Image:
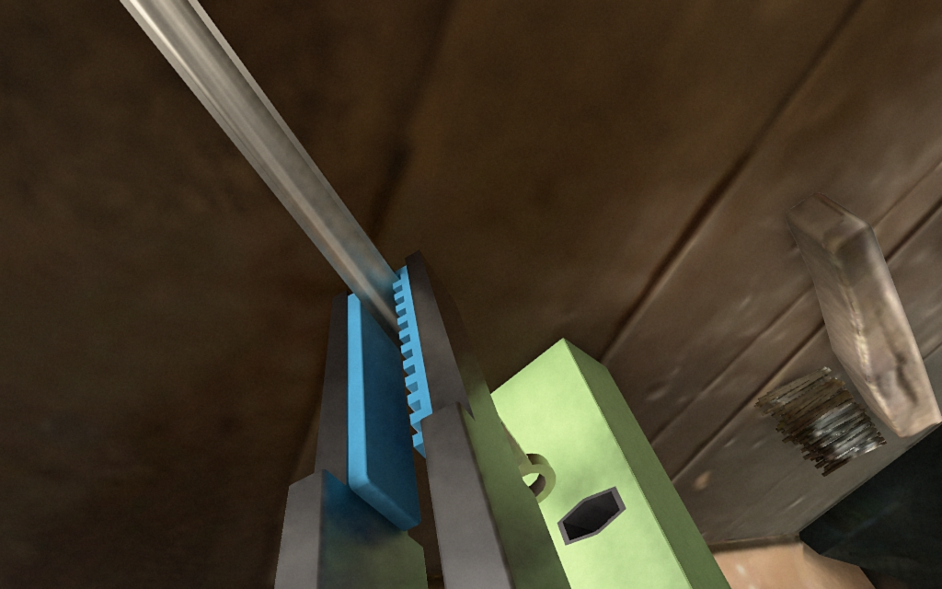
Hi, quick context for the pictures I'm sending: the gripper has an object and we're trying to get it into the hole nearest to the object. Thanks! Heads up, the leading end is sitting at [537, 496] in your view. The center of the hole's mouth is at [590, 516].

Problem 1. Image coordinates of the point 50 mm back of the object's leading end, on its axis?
[458, 391]

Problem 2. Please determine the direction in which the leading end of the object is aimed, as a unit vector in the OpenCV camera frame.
[0.46, 0.72, 0.53]

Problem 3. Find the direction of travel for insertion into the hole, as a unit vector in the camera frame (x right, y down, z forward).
[0.66, 0.44, 0.61]

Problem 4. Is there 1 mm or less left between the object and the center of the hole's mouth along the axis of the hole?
No

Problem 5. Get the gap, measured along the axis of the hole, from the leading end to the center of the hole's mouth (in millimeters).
17.0 mm

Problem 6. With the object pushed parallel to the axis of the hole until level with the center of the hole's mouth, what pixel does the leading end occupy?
[569, 507]

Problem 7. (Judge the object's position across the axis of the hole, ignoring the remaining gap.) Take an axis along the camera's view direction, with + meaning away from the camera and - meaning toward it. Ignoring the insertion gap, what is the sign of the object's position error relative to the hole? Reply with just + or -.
+

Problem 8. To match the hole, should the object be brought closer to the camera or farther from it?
Closer

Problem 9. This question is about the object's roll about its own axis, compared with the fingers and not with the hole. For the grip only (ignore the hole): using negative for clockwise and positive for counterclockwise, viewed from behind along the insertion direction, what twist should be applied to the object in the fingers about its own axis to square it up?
-10°

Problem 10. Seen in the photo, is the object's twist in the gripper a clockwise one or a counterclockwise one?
It's a counterclockwise twist.

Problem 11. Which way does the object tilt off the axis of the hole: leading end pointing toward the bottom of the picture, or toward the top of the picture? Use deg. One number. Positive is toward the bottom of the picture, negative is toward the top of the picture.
20

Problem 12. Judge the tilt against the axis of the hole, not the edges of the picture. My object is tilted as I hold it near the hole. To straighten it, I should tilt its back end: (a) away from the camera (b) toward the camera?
a

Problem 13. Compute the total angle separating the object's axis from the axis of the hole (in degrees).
21°
